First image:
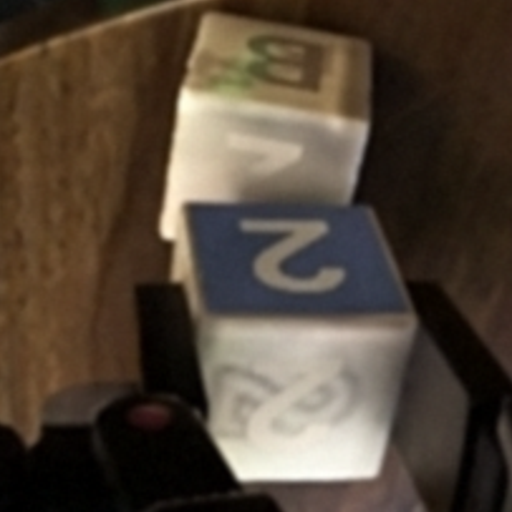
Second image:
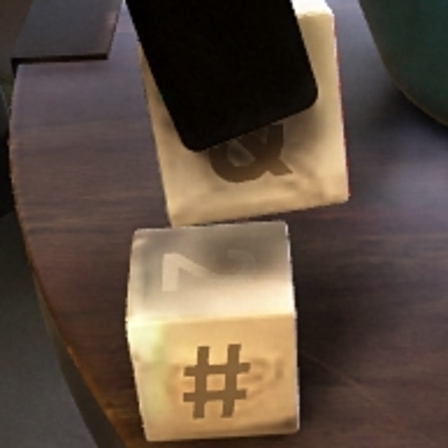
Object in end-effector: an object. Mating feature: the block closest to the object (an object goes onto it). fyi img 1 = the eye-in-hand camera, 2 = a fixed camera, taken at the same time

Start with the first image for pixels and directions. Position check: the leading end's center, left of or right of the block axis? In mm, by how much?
right, 3.0 mm

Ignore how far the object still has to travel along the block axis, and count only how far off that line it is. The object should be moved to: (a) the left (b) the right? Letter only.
a

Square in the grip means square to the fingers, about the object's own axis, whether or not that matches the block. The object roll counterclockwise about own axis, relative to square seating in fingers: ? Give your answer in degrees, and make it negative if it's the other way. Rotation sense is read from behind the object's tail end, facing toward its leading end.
-1

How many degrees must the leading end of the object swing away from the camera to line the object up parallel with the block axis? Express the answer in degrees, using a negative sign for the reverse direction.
-4

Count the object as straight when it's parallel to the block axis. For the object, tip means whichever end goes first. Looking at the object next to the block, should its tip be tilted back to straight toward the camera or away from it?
Its tip should be tilted back toward the camera.

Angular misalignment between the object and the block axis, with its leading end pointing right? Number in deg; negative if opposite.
-13

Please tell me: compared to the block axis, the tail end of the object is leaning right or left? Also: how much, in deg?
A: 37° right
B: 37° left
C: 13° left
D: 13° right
D

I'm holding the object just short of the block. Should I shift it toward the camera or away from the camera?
I should shift it toward the camera.

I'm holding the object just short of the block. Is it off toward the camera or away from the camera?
It's off away from the camera.

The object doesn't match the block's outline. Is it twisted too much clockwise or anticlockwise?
anticlockwise

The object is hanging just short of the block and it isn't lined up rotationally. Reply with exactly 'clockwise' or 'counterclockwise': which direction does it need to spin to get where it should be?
clockwise
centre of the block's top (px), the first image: [260, 184]
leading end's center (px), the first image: [264, 281]
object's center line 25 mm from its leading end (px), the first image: [290, 384]
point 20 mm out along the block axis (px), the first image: [247, 258]
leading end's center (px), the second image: [254, 189]
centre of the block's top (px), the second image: [209, 267]
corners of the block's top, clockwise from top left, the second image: [132, 227], [286, 217], [295, 311], [123, 322]
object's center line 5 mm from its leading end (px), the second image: [250, 161]
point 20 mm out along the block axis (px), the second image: [199, 167]
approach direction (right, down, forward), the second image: [0.06, 0.69, 0.72]
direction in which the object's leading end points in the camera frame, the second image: [0.14, 0.83, 0.54]
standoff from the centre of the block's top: 13.1 mm
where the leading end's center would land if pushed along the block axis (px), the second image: [258, 253]
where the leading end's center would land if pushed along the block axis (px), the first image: [271, 232]

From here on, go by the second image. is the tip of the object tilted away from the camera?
no

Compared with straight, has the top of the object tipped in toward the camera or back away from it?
It has tipped 13 degrees back away from the camera.
